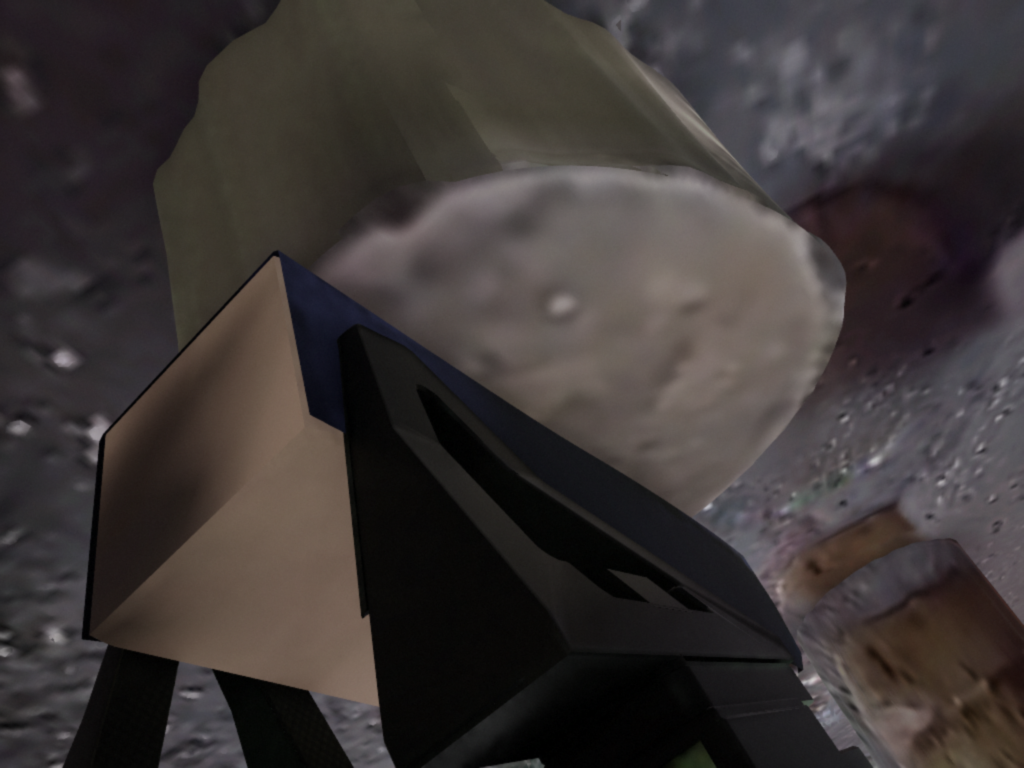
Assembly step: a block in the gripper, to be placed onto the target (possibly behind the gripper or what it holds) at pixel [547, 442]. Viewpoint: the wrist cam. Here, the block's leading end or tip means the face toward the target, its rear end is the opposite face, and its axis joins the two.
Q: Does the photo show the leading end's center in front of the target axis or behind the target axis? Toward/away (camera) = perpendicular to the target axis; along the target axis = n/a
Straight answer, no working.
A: Behind

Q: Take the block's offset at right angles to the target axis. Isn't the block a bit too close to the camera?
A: No

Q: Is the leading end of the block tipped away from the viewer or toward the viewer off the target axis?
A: Away

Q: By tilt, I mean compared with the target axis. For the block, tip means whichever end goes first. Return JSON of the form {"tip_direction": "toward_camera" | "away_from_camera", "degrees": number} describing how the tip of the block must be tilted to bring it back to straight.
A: {"tip_direction": "toward_camera", "degrees": 7}

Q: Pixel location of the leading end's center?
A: x=505, y=507

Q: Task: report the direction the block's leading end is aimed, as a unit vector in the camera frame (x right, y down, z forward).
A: [-0.31, -0.63, 0.71]

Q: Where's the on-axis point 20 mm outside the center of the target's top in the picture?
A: x=576, y=503

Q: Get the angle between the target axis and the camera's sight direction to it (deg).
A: 57°

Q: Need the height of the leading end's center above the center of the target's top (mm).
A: 10.8 mm

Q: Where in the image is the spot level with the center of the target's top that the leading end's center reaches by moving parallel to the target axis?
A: x=492, y=474
